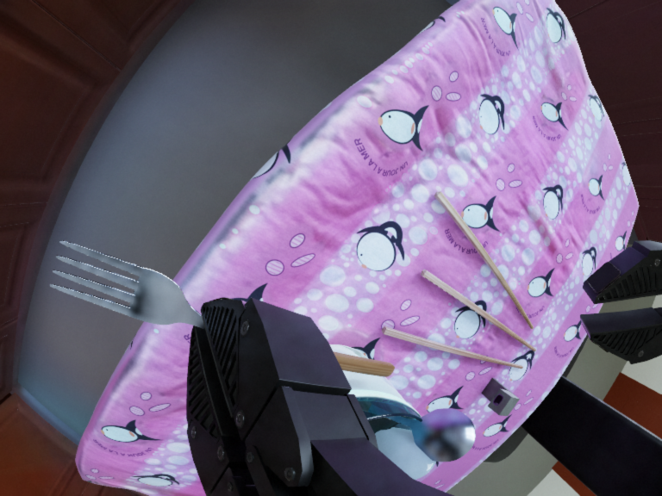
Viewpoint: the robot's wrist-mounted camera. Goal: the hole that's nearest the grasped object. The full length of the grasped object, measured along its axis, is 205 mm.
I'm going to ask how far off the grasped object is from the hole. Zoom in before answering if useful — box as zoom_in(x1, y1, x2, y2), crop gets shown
zoom_in(350, 246, 600, 496)
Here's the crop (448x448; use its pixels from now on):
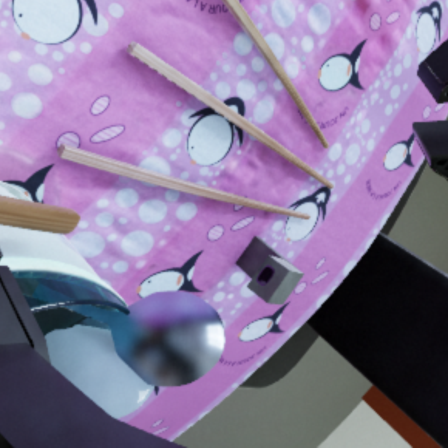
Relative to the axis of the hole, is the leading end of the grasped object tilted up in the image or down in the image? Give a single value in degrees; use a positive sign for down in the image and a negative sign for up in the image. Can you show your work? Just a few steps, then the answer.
Leading end at [73, 222]
30 mm back along its center line: [21, 213]
If it were straight, that would be at [18, 204]
The difference has a component of 7.4 px down in the image
At about 2.77 px/mm, that's 7.4 / 2.77 = 2.7 mm
Its tail end leans asin(2.7 / 30) = 5° that way, so its leading end points up in the image
=> -5
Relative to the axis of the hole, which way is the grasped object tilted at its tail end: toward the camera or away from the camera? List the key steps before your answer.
Leading end at [73, 222]
30 mm back along its center line: [21, 213]
If it were straight, that would be at [18, 204]
The difference has a component of 5.8 px toward the camera
At about 1.79 px/mm, that's 5.8 / 1.79 = 3.2 mm
Its tail end leans asin(3.2 / 30) = 6° that way, so its leading end points away from the camera
=> toward
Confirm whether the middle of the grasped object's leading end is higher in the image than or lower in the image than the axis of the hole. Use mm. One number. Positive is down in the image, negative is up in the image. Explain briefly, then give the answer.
Leading end at [73, 222], hole at [265, 275]
Gap along the axis ≈ 198.0 mm
Pushed straight in, it lands at [268, 275]
Its miss has a component of 0.7 px up in the image
Scale that way ≈ 1.51 px/mm
Offset = 0.7 / 1.51 = 0.5 mm
=> -0.5
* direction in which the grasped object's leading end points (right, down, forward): [0.75, 0.39, 0.54]
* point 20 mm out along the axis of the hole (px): [253, 272]
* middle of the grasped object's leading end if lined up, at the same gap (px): [69, 222]
